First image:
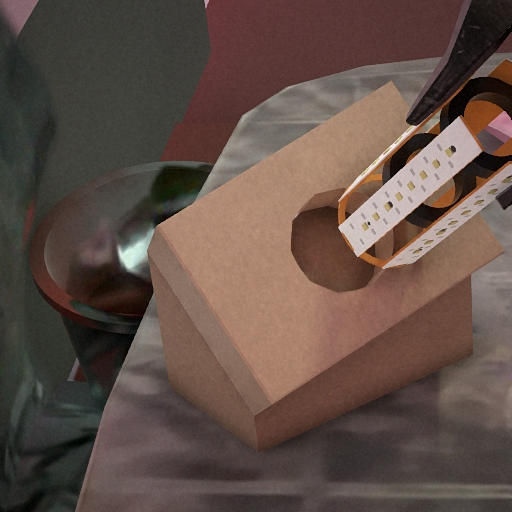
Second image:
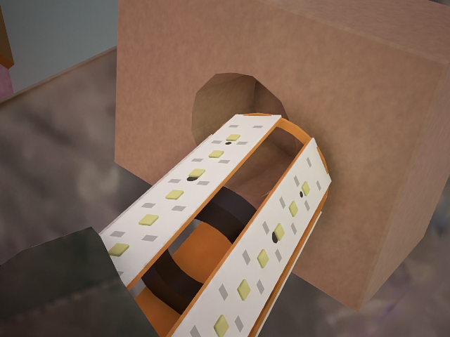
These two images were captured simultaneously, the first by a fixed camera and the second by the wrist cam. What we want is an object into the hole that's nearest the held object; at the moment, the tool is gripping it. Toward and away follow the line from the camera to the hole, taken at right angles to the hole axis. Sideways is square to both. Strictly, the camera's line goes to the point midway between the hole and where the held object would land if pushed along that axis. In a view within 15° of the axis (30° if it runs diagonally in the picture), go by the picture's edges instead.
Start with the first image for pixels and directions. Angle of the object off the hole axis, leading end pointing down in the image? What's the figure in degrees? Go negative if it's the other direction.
10

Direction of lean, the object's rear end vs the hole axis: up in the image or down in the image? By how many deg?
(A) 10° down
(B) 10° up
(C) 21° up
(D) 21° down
B

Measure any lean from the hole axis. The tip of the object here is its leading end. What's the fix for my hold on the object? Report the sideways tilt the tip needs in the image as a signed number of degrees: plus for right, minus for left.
12°

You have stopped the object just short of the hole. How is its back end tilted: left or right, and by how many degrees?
Right, 12°

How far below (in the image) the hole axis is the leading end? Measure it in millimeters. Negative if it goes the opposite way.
-6

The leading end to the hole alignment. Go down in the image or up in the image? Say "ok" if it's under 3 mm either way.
Down
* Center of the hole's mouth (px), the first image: (342, 240)
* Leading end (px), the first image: (383, 221)
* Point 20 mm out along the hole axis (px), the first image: (351, 230)
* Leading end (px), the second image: (264, 174)
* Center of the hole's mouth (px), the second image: (239, 136)
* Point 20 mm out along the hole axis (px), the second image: (198, 157)
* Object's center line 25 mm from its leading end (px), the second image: (232, 215)
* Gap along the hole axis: 8 mm
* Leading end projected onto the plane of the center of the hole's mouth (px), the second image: (279, 165)
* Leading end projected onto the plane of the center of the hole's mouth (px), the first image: (379, 225)

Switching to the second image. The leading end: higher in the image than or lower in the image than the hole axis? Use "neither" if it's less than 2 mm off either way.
Lower

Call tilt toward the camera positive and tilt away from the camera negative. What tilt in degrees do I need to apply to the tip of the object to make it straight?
+12°

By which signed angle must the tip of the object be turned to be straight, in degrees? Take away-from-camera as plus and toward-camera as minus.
-12°
